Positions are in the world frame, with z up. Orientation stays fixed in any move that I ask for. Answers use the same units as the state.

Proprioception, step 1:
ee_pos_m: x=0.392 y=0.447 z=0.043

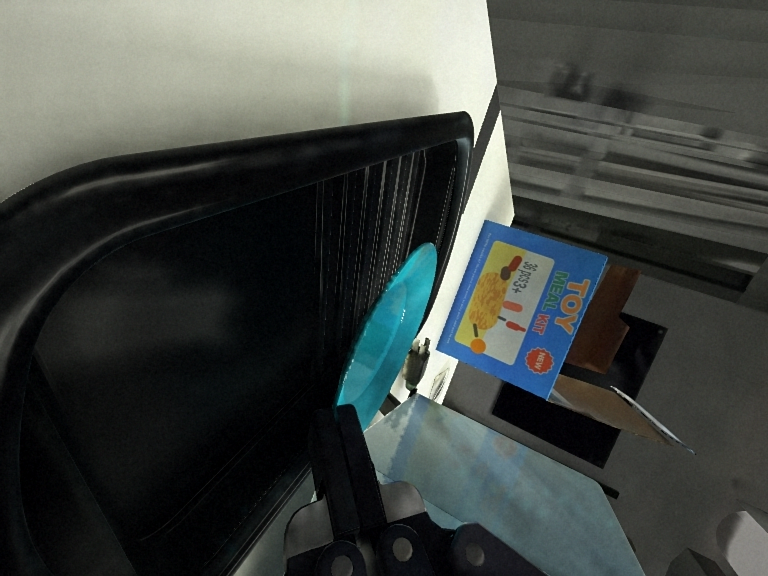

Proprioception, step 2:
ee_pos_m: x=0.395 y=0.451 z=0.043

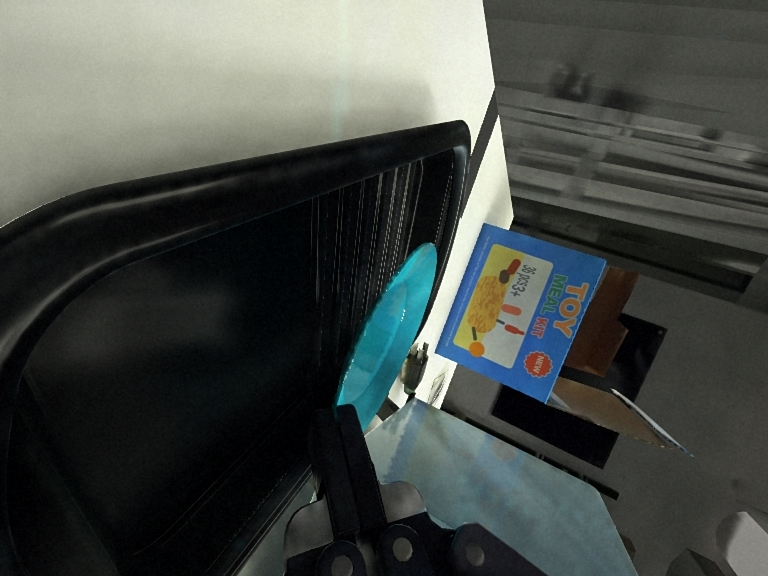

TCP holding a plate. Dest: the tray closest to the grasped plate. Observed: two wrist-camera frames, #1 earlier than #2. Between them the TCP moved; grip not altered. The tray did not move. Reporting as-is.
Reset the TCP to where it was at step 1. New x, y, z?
x=0.392 y=0.447 z=0.043
